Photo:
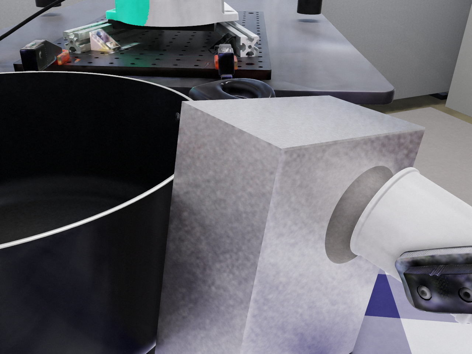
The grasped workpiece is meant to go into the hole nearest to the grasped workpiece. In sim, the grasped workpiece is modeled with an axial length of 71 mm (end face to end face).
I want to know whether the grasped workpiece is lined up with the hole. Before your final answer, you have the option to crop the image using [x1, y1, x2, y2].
[242, 70, 472, 300]
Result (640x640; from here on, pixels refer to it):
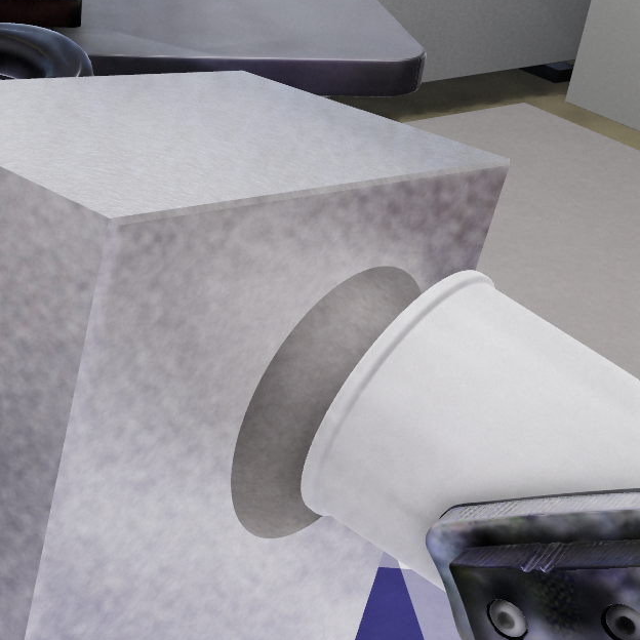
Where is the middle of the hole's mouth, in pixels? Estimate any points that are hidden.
(333, 405)
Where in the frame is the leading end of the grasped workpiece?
(394, 391)
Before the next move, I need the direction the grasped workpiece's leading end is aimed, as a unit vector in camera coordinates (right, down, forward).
[-0.66, -0.51, 0.55]
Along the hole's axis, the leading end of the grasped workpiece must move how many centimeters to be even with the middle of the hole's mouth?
0.5 cm
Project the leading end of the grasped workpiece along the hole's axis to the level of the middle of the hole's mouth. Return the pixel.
(366, 377)
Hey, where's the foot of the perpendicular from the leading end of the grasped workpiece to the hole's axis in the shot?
(361, 420)
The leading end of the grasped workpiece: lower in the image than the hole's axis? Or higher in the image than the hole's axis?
Higher
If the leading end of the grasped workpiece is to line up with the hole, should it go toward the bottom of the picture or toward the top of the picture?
Down
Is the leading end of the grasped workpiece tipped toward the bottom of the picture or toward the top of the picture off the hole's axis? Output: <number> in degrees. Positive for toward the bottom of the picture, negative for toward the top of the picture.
-7
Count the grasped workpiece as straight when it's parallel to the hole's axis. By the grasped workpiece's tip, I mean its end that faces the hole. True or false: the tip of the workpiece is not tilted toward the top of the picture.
False
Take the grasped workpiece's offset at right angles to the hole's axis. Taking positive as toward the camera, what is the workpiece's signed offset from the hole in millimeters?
-6 mm
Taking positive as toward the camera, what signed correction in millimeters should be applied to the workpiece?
+6 mm
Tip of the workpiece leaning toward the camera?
Yes
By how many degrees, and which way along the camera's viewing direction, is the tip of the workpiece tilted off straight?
7° toward the camera
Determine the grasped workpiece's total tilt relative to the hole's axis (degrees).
10°
